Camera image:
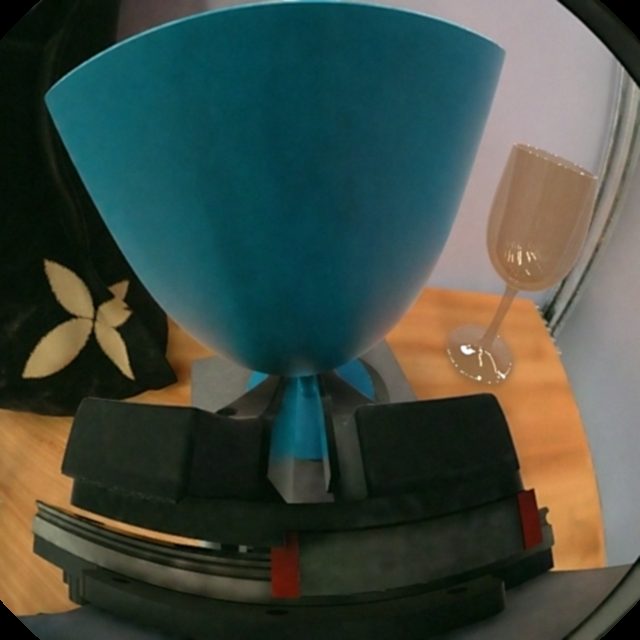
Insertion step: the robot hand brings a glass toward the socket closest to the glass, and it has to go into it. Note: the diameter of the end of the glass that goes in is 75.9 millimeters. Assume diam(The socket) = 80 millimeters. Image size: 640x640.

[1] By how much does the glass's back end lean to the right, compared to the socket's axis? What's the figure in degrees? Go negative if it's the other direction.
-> 0
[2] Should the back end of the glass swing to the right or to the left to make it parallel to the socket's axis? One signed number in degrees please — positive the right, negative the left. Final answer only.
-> 0
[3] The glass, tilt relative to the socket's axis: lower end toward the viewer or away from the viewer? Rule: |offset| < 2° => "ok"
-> away
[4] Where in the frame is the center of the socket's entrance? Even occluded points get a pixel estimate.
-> (325, 400)
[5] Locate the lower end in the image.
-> (309, 396)
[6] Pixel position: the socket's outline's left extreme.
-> (260, 404)
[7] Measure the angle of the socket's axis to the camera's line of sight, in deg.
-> 30°
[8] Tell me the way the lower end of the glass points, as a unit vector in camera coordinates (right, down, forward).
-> [0.02, 0.60, 0.80]
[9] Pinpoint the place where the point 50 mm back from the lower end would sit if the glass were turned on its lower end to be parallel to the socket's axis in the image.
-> (302, 340)
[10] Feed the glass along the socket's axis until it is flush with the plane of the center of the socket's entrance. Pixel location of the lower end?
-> (310, 402)
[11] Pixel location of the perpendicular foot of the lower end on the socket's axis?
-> (324, 394)
